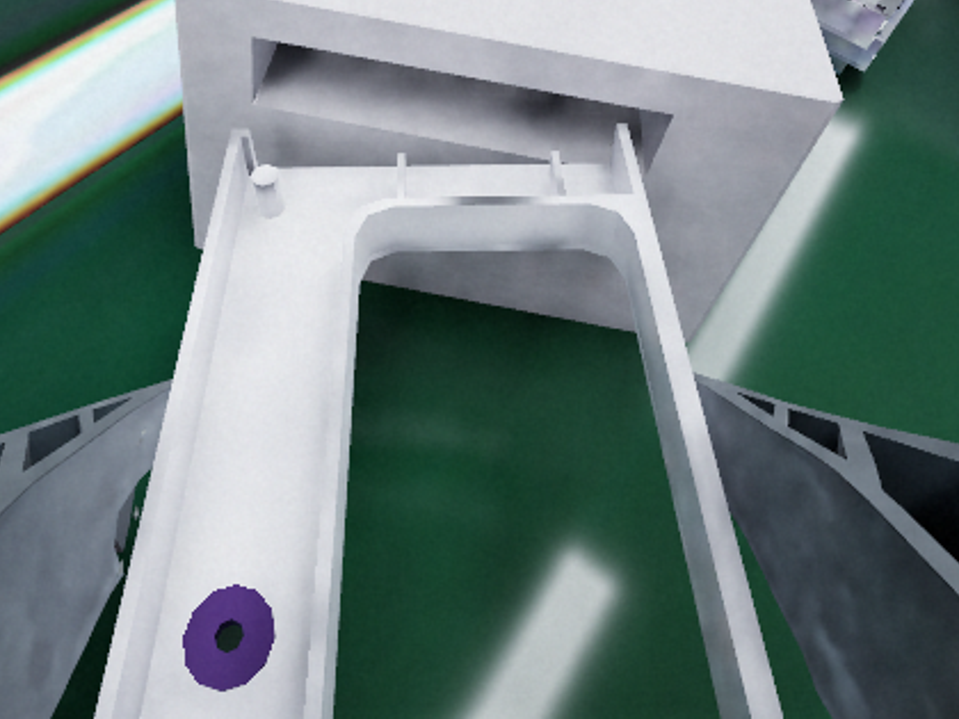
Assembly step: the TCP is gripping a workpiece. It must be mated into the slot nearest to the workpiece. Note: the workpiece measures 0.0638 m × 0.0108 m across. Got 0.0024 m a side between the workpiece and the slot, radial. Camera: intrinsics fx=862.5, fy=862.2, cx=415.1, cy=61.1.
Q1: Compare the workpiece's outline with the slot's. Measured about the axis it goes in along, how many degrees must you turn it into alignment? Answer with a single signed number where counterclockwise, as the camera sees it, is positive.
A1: -8 degrees

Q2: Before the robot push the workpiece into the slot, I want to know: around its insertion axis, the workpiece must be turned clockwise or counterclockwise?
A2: Clockwise

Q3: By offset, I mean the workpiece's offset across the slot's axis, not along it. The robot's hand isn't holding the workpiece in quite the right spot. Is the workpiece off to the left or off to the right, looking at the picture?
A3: It's off to the left.

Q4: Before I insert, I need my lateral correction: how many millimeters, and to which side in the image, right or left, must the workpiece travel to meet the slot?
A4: 3.1 mm, right

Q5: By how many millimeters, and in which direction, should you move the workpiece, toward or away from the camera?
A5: 5.2 mm toward the camera

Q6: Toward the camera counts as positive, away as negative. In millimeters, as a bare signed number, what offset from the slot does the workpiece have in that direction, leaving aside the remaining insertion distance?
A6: -5.2

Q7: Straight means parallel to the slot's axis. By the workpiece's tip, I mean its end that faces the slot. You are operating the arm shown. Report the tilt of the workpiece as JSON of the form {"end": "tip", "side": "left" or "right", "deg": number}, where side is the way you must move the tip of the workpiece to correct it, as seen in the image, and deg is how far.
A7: {"end": "tip", "side": "right", "deg": 8}
